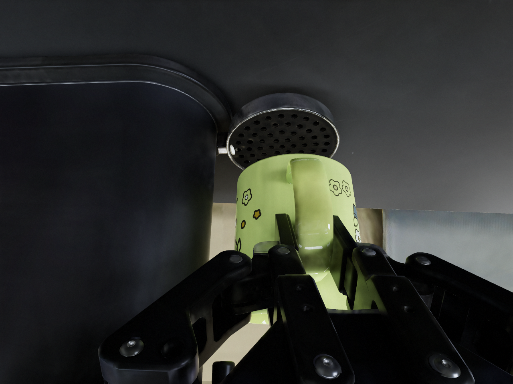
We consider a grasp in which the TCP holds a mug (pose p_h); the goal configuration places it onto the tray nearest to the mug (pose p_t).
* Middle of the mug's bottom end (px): (293, 183)
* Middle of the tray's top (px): (277, 148)
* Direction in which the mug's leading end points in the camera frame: [0.01, -0.90, 0.45]

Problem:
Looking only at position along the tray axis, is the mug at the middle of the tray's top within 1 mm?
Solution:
No
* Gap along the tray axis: 33.3 mm
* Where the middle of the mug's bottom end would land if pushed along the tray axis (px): (290, 147)
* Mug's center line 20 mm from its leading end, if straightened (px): (295, 207)
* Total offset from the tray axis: 10.5 mm
